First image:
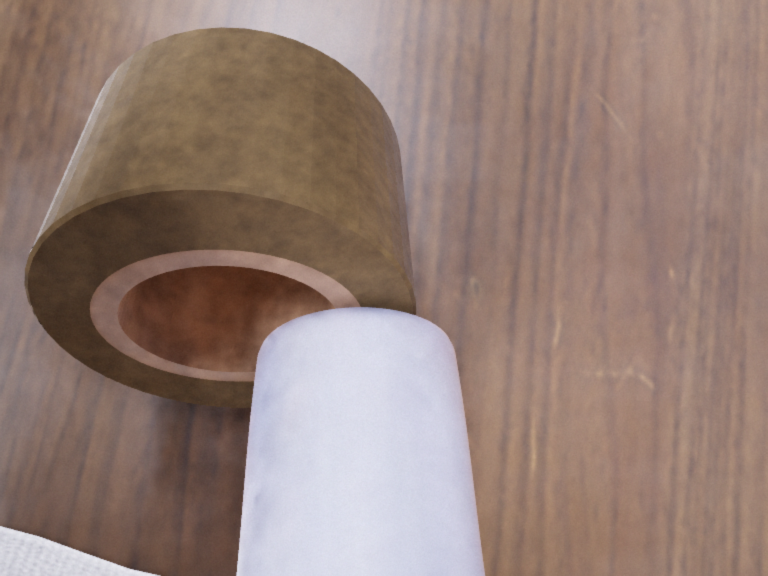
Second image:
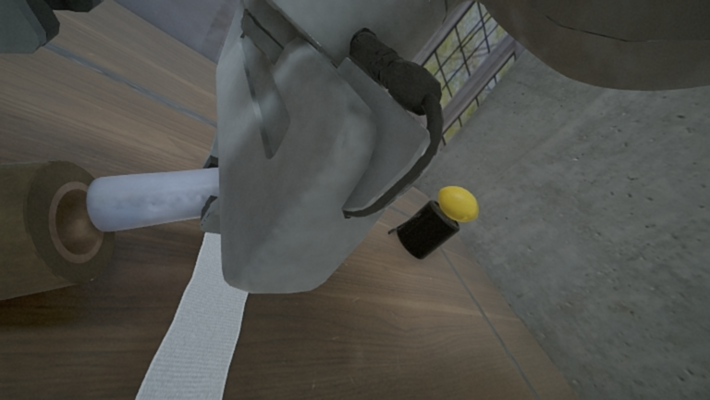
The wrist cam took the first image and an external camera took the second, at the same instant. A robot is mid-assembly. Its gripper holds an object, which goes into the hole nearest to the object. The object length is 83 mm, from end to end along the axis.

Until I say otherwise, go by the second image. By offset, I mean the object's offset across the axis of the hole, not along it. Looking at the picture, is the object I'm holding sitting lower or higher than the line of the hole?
higher
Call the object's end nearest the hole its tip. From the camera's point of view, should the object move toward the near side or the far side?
Toward the near side.
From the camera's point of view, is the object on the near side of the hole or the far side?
The far side.
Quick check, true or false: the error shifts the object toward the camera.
False
